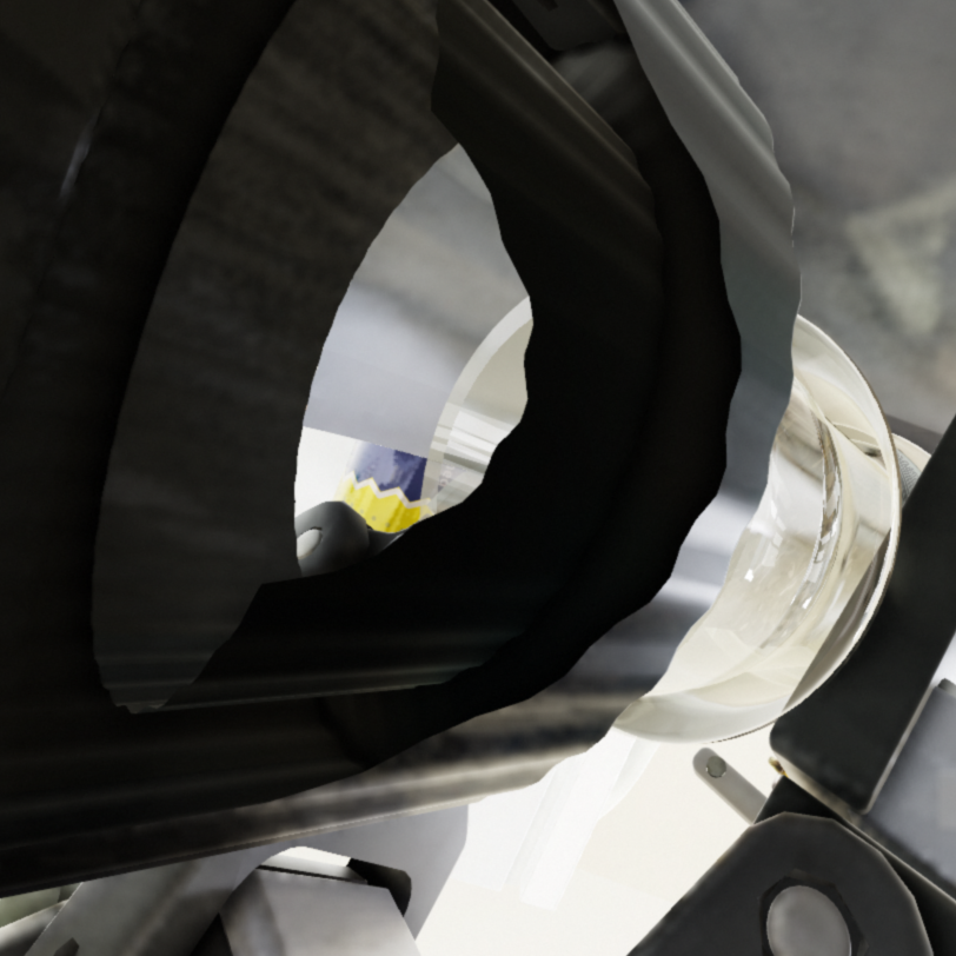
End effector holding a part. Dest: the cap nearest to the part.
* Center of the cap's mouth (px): (446, 389)
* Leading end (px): (552, 465)
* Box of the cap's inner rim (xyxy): [301, 86, 734, 736]
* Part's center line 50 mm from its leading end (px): (792, 546)
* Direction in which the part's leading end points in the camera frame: [-0.62, -0.24, -0.75]
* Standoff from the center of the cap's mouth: 1.05 cm
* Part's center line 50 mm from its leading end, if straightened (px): (802, 538)
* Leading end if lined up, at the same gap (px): (564, 431)
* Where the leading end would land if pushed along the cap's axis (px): (431, 430)
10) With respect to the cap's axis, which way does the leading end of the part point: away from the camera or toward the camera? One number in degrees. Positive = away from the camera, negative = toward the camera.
-1.2
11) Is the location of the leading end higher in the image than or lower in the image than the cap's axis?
Lower
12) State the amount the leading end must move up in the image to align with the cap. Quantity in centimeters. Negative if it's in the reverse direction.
+0.27
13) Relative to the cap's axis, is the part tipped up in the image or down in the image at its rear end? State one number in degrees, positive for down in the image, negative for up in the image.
+1.6
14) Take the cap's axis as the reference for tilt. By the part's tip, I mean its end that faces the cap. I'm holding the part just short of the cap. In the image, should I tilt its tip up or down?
Down
